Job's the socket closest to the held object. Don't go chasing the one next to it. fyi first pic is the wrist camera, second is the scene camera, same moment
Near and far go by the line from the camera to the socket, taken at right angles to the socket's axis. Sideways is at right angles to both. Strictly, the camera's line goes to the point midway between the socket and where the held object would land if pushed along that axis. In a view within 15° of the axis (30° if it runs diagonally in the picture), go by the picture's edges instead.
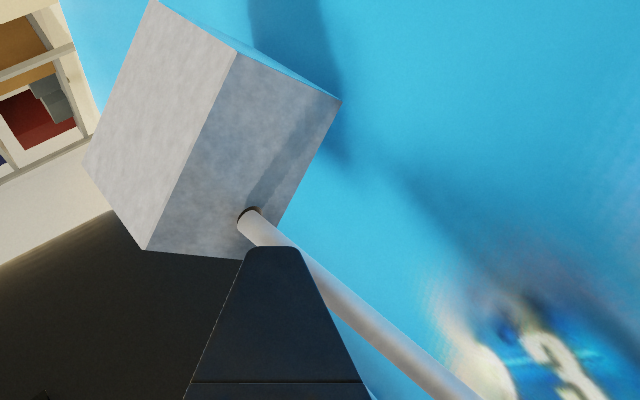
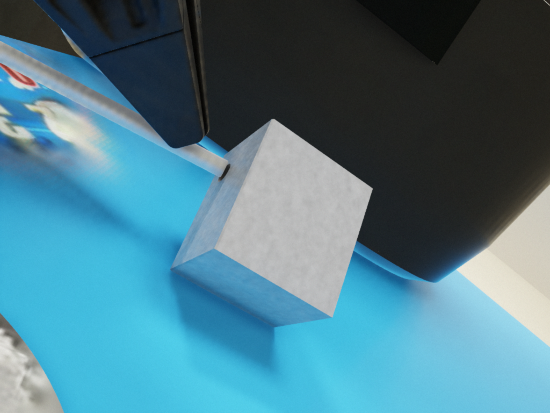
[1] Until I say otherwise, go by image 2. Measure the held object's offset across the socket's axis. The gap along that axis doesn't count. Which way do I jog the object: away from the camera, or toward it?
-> away

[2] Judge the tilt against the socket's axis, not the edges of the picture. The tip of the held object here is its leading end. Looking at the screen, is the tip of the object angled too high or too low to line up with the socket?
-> Too high

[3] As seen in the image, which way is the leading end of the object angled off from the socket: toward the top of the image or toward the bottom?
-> top

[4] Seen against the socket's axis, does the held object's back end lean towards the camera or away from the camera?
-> away

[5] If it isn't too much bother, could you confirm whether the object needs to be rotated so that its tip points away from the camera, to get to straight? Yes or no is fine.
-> Yes

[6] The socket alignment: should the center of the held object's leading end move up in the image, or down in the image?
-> down

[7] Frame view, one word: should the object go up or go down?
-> down
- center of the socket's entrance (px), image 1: (250, 218)
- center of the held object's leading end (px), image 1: (245, 219)
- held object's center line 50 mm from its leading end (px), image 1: (414, 362)
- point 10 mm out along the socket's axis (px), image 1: (272, 241)
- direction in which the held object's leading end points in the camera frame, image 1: [-0.72, -0.55, 0.43]
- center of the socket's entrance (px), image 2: (224, 172)
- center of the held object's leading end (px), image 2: (224, 169)
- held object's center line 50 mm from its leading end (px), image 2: (83, 94)
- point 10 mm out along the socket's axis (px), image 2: (198, 156)
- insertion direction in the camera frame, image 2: [0.79, 0.51, 0.33]
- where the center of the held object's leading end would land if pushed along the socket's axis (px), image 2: (226, 170)
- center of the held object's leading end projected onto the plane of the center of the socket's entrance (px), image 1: (244, 217)
